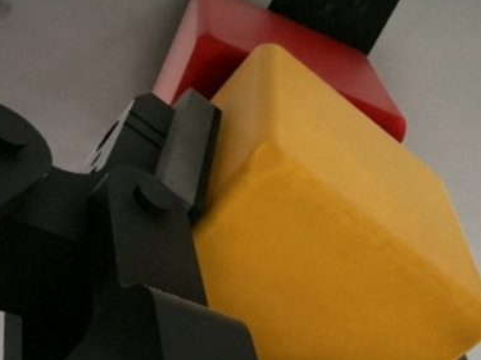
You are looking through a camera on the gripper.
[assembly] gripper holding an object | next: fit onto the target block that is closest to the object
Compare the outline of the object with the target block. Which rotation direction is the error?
Clockwise
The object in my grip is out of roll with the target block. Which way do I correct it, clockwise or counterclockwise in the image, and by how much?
Counterclockwise, by 15°.
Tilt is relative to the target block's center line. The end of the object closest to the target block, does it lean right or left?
It leans right.
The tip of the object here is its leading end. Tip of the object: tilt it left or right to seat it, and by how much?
Left by 5°
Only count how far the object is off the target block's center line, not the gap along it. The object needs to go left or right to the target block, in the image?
Left
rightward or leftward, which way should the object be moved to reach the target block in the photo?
leftward
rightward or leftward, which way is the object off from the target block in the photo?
rightward
